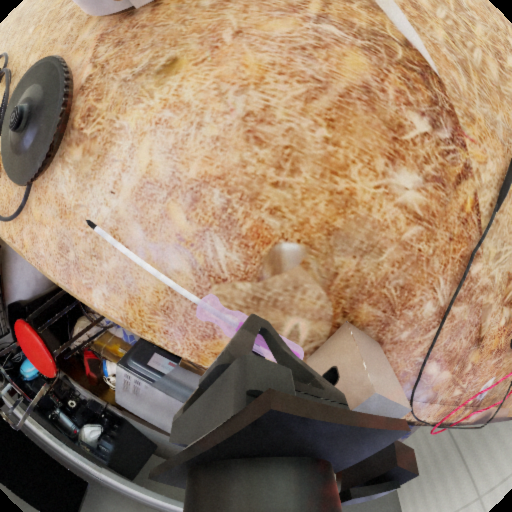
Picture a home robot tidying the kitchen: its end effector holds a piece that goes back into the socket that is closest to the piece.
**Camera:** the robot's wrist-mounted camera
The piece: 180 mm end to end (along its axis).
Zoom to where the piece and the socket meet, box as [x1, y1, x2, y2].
[230, 300, 340, 410]
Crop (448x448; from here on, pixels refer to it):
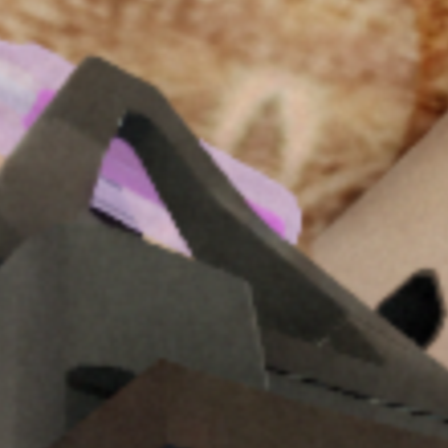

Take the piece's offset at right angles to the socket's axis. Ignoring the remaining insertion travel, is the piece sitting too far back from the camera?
Yes.

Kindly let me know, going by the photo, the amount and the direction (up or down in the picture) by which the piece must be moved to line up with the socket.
Down, 1.9 mm

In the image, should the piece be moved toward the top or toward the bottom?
Bottom

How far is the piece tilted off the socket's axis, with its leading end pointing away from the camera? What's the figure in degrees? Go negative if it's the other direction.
1

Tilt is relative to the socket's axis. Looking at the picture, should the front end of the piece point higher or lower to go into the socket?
lower

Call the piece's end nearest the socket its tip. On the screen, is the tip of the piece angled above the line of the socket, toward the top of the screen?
Yes

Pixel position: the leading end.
(279, 243)

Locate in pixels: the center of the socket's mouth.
(404, 322)

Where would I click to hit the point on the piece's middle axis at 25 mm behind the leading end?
(163, 181)

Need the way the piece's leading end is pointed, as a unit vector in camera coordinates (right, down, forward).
[0.83, 0.55, 0.11]

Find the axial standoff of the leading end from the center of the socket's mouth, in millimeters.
28.1

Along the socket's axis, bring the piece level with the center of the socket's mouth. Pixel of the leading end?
(393, 305)

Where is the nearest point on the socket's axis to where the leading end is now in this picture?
(287, 260)

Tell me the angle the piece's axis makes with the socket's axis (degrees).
2
